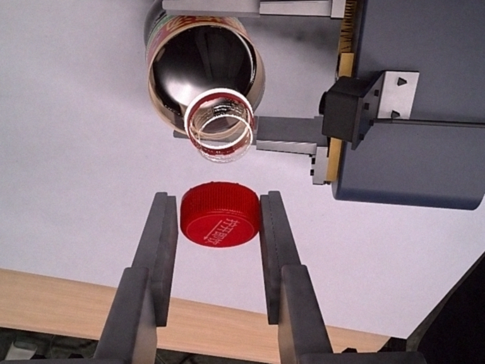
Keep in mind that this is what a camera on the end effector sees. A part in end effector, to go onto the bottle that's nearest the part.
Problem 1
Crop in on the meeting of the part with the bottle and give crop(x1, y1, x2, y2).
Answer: crop(130, 70, 340, 280)
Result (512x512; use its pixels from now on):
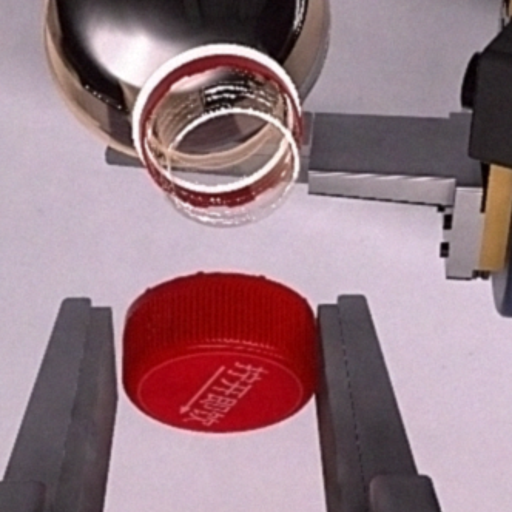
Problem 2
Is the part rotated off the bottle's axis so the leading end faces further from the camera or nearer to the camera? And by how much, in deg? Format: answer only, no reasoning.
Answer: 19° nearer
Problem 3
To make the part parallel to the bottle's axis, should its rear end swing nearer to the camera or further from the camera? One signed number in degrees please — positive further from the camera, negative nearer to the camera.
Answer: -19
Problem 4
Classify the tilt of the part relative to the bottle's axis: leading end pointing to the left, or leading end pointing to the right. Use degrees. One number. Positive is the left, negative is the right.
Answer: -13
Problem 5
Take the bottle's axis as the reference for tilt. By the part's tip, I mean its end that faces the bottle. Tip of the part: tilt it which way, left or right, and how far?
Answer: 13° to the left
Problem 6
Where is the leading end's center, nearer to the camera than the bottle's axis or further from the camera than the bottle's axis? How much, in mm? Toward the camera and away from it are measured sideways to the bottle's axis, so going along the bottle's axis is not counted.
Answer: 4.5 mm further
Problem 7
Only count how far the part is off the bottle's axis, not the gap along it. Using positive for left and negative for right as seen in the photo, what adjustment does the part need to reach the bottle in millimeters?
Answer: -8.7 mm
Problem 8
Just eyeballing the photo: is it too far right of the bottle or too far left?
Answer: It's too far left.
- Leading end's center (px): (220, 322)
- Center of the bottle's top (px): (232, 169)
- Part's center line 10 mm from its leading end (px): (220, 379)
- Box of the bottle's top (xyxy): [160, 106, 301, 228]
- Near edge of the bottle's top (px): (215, 108)
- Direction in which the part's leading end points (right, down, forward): [-0.02, -0.83, 0.56]
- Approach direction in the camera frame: [-0.19, -0.57, 0.80]
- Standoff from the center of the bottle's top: 35.5 mm
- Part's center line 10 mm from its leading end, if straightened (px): (230, 363)
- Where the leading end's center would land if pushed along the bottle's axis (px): (190, 203)
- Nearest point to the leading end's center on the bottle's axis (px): (268, 285)
